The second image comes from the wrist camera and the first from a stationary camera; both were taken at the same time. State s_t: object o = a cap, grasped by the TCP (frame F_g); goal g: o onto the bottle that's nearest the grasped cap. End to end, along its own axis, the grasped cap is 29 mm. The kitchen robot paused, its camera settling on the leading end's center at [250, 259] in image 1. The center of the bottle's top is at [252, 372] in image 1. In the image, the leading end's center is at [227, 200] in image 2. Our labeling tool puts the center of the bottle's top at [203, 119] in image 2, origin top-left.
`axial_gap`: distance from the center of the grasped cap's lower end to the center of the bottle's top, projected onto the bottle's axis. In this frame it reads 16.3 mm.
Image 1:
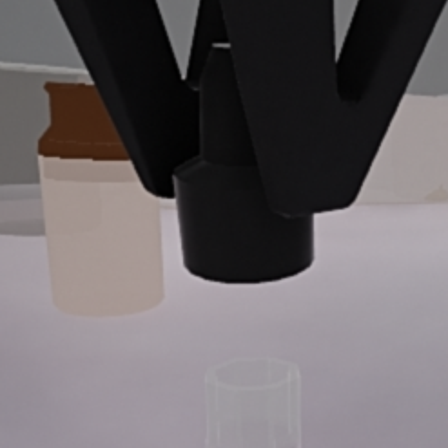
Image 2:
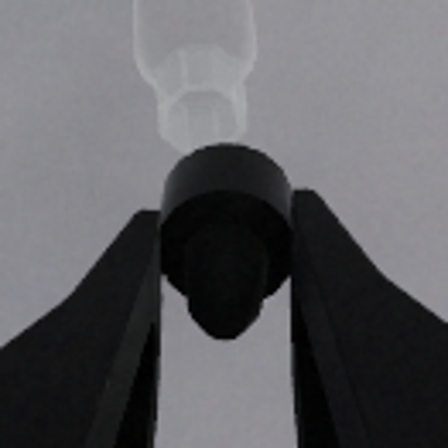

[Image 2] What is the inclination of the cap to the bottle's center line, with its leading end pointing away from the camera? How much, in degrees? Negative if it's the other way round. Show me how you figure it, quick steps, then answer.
If it were straight, the cap would be seen about 39° from end-on
It's seen about 30° from end-on
Its back end leans 39 - 30 = 9° closer to the camera, so its leading end points farther from the camera
=> 9
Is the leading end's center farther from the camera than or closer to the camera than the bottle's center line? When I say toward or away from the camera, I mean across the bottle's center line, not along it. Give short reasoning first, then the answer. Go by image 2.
Image 2: leading end at [227, 200], bottle at [203, 119]
Image 1: leading end at [250, 259], bottle at [252, 372]
Let g be the gap along the axis, d the offset away from image 2's camera, and s the offset to the right in image 2
s ≈ 2.3 mm
In image 2 it looks 11.6 mm out along the axis: 0.58 g + 0.81 d - 0.01 s = 11.6
In image 1 it looks 16.4 mm out along the axis: 0.93 g + 0.28 d + 0.24 s = 16.4
Solving: g = 16.2 mm, d = 2.7 mm
=> Farther
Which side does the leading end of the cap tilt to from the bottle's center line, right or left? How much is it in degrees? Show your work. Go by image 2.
Leading end at [227, 200]
20 mm back along its center line: [226, 280]
If it were straight, that would be at [237, 299]
The difference has a component of 9.0 px left
At about 7.89 px/mm, that's 9.0 / 7.89 = 1.1 mm
Its back end leans asin(1.1 / 20) = 3° that way, so its leading end points right
=> Right, 3°
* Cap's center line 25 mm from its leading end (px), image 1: [236, 79]
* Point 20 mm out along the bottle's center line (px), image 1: [250, 238]
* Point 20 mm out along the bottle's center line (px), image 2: [211, 204]
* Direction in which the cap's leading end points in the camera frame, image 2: [0.04, -0.39, 0.92]
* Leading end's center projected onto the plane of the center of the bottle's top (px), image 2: [219, 132]
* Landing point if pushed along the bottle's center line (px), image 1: [252, 363]
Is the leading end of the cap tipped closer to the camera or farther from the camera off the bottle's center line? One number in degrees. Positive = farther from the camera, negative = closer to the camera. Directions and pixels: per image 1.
9
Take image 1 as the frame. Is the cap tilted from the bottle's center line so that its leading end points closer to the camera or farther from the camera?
Farther
